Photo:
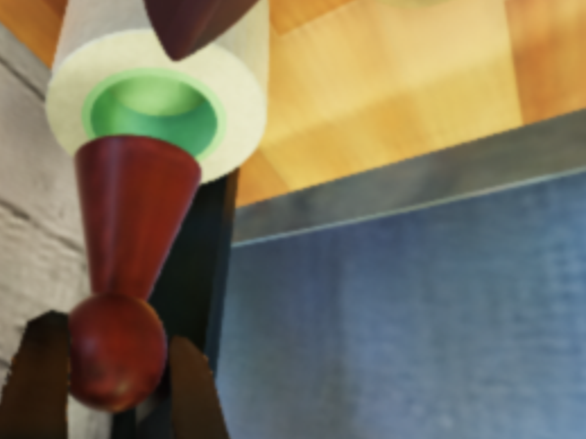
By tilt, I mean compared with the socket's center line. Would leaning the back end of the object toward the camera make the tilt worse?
No

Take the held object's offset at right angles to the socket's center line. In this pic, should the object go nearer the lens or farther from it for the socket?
Farther

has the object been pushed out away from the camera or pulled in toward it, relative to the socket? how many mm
pulled in toward the camera, 5.1 mm

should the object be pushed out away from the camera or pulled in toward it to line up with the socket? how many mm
pushed out away from the camera, 5.1 mm

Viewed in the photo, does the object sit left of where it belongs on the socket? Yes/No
Yes

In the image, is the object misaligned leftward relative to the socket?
Yes

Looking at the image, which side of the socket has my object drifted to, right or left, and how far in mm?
Left, 3.0 mm
